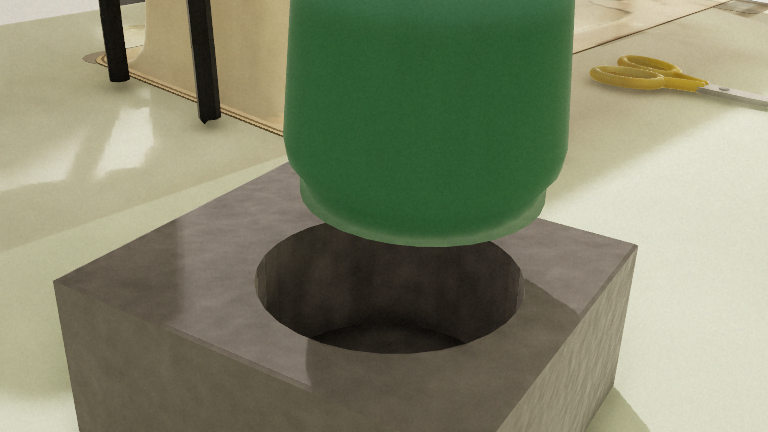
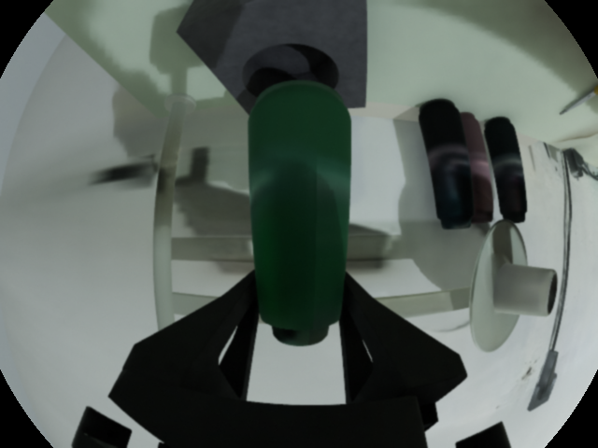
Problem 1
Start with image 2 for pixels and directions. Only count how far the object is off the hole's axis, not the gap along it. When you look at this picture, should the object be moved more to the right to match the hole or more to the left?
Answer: left
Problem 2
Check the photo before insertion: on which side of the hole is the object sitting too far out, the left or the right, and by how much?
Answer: The right, 5.2 mm
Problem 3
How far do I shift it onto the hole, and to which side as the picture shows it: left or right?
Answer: 5.2 mm to the left
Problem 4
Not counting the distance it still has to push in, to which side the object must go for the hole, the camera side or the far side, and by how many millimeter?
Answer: To the camera side, 3.2 mm.
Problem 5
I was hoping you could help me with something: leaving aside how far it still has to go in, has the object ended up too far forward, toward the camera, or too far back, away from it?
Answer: back
